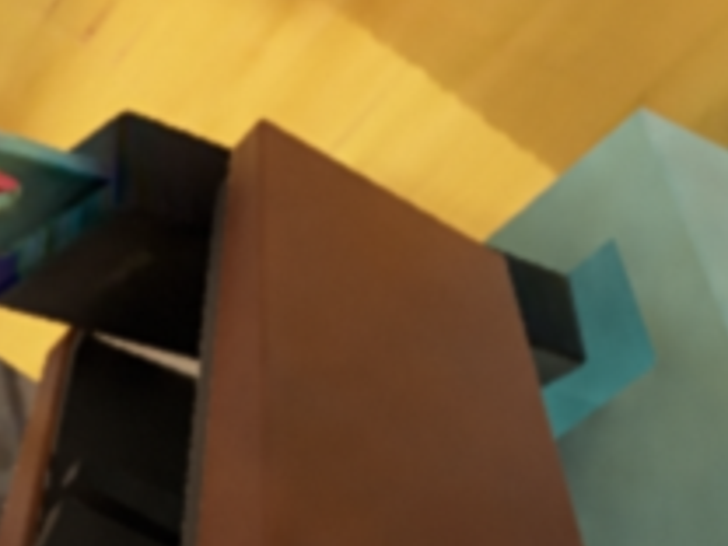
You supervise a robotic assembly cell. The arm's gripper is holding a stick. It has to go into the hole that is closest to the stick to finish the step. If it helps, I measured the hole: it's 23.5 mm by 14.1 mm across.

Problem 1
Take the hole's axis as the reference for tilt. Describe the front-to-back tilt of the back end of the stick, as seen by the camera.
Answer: Leaning toward the camera
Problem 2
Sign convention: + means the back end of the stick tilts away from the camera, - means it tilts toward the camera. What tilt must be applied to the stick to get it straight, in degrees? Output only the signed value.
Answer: +2
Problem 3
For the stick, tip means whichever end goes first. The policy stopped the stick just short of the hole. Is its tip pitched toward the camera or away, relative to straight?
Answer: Its tip is pitched away from the camera.
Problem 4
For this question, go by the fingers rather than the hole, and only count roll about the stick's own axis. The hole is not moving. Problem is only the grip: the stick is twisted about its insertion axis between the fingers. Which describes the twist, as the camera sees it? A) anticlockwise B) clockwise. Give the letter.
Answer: B
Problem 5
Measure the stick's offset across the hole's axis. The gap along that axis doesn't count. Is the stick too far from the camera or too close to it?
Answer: Too far from the camera, by 4.5 mm.
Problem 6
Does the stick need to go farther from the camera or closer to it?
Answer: Closer to the camera, by 4.5 mm.
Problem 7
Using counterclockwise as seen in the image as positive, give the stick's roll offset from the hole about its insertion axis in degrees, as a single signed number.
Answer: -7
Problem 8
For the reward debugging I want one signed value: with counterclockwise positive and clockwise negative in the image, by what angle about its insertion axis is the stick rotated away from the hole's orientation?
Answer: -7°
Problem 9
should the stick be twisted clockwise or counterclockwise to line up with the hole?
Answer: counterclockwise
